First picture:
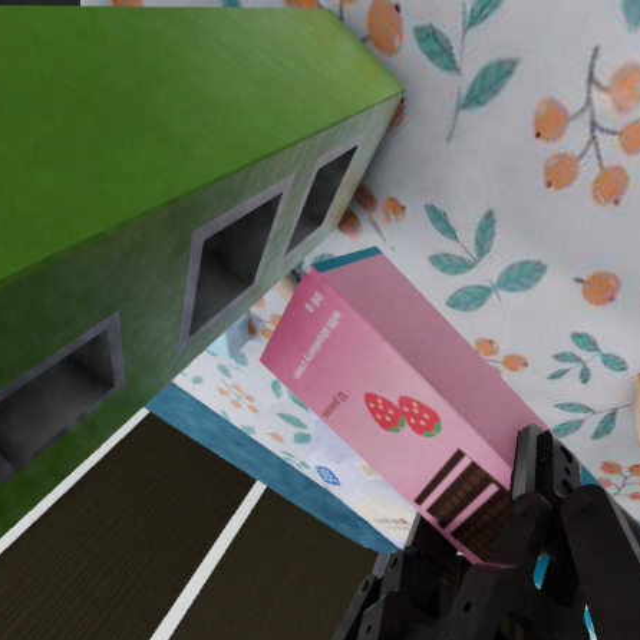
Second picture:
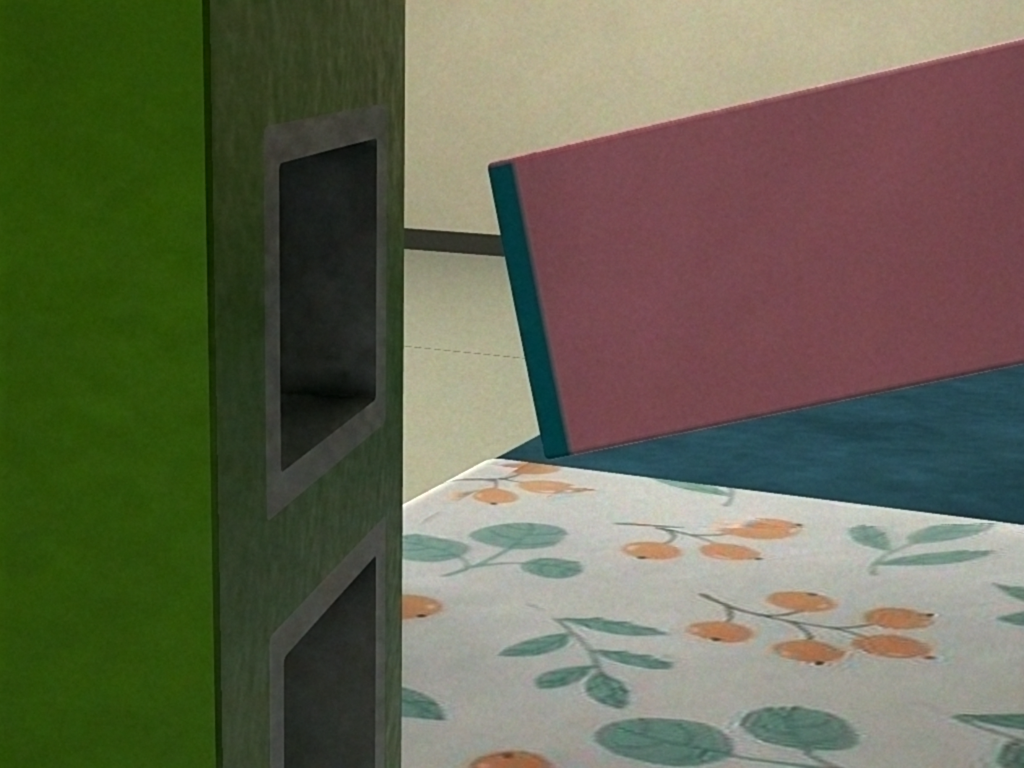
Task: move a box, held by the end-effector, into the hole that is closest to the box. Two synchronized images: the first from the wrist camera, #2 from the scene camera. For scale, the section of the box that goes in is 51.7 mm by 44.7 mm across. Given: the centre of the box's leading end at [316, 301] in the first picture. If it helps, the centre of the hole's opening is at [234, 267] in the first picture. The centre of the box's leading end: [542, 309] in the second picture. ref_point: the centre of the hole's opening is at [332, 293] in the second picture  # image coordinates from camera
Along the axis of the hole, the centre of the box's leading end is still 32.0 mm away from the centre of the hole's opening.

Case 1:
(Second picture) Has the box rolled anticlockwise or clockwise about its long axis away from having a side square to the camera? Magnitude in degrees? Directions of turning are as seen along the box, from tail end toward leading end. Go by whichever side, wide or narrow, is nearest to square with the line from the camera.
1° clockwise

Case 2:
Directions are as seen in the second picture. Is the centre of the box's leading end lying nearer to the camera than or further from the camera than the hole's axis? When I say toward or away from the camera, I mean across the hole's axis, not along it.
Further

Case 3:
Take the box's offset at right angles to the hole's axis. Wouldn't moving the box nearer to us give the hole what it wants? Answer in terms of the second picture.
Yes

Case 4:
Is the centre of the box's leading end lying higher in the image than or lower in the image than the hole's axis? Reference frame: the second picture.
Lower

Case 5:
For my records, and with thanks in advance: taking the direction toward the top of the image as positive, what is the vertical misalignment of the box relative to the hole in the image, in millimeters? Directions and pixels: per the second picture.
-1.0 mm

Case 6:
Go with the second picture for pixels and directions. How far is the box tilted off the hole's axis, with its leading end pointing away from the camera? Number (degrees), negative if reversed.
0

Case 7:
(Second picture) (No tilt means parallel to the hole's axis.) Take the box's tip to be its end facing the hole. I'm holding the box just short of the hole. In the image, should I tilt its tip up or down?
Up

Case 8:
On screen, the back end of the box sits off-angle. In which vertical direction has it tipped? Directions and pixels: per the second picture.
Up

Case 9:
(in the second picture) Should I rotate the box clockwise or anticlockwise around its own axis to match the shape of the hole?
Anticlockwise

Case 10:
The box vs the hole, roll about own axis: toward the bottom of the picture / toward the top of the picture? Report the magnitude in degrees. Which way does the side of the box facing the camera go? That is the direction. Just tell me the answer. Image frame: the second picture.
8° up
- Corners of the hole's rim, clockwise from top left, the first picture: [203, 240], [283, 190], [252, 283], [188, 338]
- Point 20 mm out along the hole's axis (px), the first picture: [280, 300]
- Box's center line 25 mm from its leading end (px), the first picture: [360, 346]
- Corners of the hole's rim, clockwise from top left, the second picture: [278, 161], [376, 138], [376, 399], [280, 473]
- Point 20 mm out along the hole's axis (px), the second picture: [456, 299]
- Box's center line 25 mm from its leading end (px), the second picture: [695, 276]
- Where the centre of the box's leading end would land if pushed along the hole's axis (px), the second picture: [349, 300]
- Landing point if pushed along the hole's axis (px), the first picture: [243, 246]

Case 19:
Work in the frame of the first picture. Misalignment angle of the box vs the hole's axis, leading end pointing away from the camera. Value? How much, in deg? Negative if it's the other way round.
12

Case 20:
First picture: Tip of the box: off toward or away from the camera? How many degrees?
Away, 12°
